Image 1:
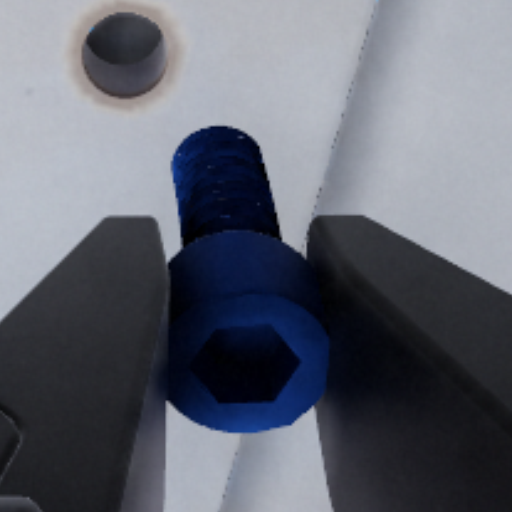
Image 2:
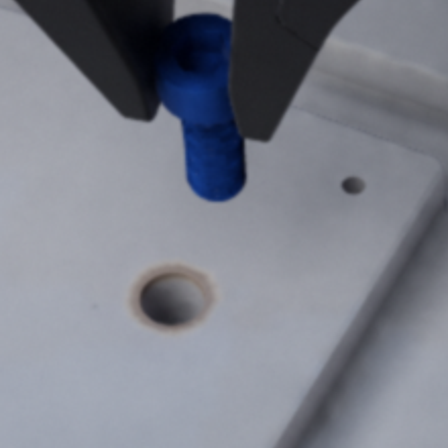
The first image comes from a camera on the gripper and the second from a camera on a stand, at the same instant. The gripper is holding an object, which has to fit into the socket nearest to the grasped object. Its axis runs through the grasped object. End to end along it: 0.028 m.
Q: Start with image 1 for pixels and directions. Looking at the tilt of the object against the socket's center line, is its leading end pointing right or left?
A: Right
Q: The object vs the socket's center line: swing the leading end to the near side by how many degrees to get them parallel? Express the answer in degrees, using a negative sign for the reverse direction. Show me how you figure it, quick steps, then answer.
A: Leading end at (217, 162)
20 mm back along its center line: (236, 296)
If it were straight, that would be at (241, 269)
The difference has a component of 26.8 px to the far side
At about 11.98 px/mm, that's 26.8 / 11.98 = 2.2 mm
Its tail end leans asin(2.2 / 20) = 6° that way, so its leading end points to the near side
=> -6
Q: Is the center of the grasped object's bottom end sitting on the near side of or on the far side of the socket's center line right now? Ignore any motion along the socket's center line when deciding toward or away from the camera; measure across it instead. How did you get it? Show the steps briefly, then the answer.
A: Image 1: leading end at (217, 162), socket at (125, 55)
Image 2: leading end at (216, 177), socket at (172, 298)
Let g be the gap along the axis, d the offset away from image 1's camera, and s the offset to the right in image 1
s ≈ 7.0 mm
In image 1 it looks 10.0 mm out along the axis: 0.33 g + 0.94 d - 0.07 s = 10.0
In image 2 it looks 15.6 mm out along the axis: 0.64 g - 0.76 d - 0.1 s = 15.6
Solving: g = 27.3 mm, d = 1.6 mm
=> Far side
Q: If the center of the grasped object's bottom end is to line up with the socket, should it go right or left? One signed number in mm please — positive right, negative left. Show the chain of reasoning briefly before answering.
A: Leading end at (217, 162), socket at (125, 55)
Gap along the axis ≈ 27.4 mm
Pushed straight in, it lands at (193, 58)
Its miss has a component of 66.8 px right
Scale that way ≈ 9.61 px/mm
Offset = 66.8 / 9.61 = 7.0 mm
=> -7.0
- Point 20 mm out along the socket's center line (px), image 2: (167, 203)
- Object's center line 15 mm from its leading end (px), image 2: (208, 110)
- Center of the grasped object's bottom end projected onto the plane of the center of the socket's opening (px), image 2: (221, 308)
